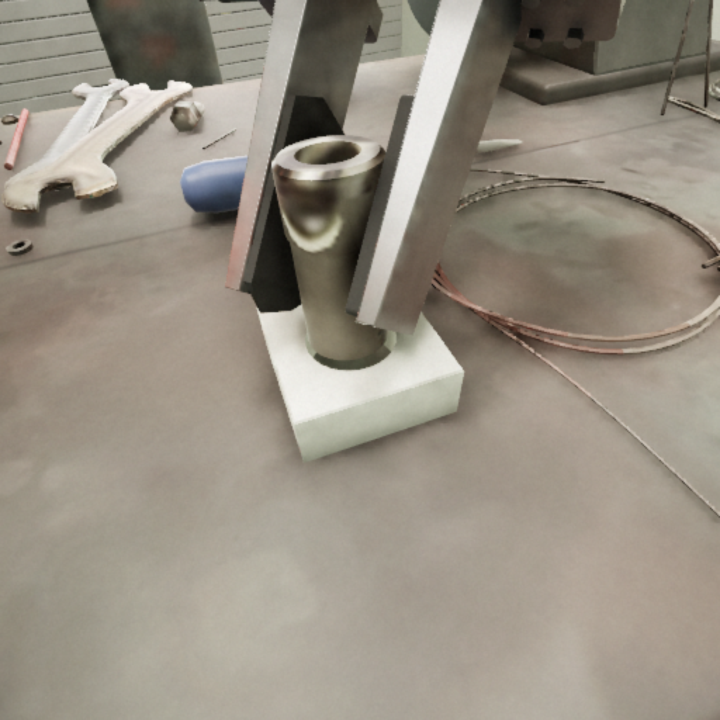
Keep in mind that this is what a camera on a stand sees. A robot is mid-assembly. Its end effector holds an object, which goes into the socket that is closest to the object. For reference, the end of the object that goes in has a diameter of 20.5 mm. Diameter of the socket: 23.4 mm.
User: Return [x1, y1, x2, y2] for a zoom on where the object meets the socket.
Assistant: [200, 110, 580, 490]
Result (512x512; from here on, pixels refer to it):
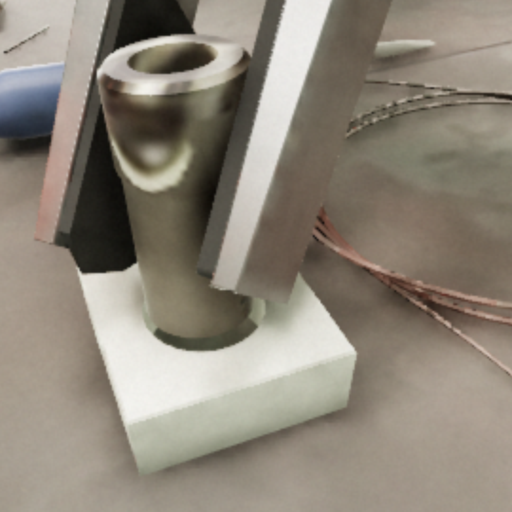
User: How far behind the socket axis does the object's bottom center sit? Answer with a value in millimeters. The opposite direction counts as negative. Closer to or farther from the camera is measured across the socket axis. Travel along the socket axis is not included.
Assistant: +0.1
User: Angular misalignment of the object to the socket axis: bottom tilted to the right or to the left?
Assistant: right
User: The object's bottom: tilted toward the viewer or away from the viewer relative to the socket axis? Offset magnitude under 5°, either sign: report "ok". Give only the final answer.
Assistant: ok
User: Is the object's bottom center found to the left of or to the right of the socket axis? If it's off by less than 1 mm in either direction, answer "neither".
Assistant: neither
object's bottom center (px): [200, 301]
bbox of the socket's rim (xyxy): [142, 267, 265, 351]
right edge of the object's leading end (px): [254, 295]
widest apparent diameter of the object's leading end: 108 px
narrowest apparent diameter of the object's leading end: 68 px
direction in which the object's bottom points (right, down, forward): [0.08, 0.73, 0.68]
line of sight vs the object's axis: 51°
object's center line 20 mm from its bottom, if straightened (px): [193, 212]
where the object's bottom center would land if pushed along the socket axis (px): [201, 306]
